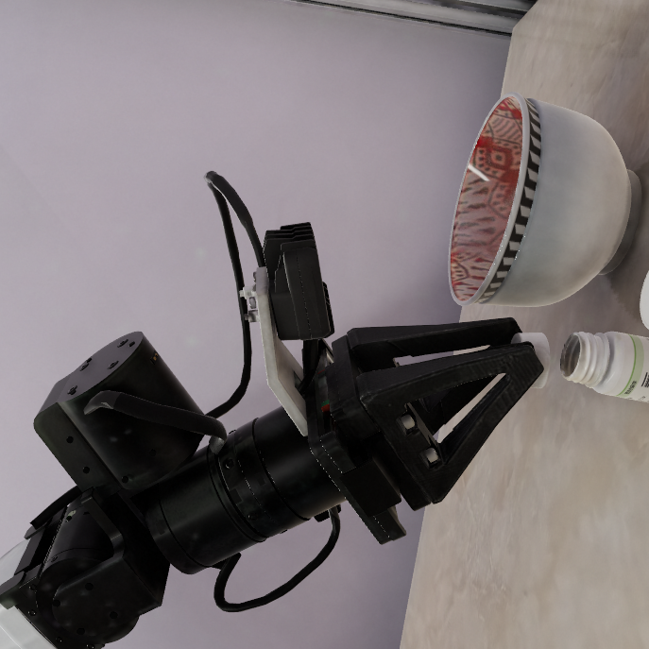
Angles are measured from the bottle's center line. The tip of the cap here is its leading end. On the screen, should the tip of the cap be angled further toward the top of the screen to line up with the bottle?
No

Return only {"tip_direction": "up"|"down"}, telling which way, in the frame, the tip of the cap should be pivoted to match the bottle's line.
{"tip_direction": "down"}

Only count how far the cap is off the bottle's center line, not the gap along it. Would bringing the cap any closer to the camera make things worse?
No

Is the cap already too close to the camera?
No

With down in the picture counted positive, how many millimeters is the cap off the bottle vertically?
5 mm

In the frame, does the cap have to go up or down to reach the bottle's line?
It has to go up in the frame.

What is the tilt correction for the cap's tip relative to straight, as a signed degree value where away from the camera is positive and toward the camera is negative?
+3°

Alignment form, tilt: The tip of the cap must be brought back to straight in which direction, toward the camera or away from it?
The tip must be brought back 3° away from the camera.

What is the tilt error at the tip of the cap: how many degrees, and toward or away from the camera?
3° toward the camera
